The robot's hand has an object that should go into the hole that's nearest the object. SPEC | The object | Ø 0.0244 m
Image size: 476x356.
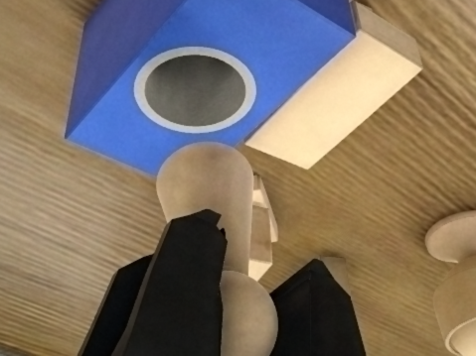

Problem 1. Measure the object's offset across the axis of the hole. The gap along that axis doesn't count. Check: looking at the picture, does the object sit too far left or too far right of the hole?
Too far right
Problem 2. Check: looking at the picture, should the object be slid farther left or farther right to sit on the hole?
Farther left
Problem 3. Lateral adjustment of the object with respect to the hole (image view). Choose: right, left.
Left
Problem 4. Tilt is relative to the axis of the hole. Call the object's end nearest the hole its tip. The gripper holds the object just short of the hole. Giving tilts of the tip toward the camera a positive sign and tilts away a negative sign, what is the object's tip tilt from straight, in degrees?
-18°
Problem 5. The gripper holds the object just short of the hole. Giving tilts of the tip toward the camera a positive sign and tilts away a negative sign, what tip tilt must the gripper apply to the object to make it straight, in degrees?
+18°
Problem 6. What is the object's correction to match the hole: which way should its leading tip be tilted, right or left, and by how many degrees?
Right, 4 degrees
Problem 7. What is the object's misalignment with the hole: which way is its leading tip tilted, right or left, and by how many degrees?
Left, 4 degrees
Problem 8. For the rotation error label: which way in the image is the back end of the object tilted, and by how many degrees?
Right, 4°
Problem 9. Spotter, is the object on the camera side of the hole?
Yes
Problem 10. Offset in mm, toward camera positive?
6.1 mm
